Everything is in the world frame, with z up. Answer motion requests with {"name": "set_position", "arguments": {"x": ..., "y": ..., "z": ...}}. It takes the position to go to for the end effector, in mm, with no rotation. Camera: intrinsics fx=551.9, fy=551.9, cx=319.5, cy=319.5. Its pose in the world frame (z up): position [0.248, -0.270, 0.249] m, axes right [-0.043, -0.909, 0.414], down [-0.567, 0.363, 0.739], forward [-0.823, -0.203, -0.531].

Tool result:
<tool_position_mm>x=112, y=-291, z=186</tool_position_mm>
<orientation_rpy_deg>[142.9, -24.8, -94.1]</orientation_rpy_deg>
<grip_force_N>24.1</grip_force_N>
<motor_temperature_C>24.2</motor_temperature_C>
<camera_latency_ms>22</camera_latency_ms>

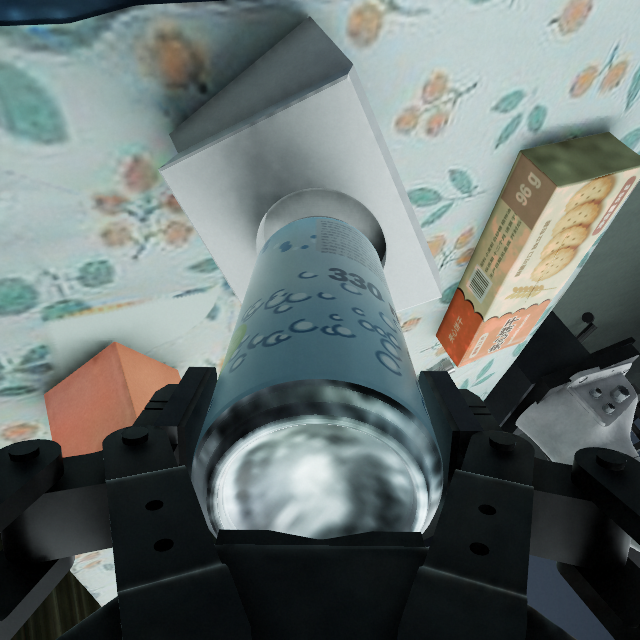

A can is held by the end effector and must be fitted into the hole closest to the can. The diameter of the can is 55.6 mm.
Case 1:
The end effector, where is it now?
x=112, y=-291, z=186

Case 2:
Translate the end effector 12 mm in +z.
{"name": "set_position", "arguments": {"x": 112, "y": -291, "z": 198}}

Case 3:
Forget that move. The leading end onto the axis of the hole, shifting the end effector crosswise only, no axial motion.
{"name": "set_position", "arguments": {"x": 115, "y": -291, "z": 184}}

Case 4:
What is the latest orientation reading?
[142.9, -24.8, -94.1]
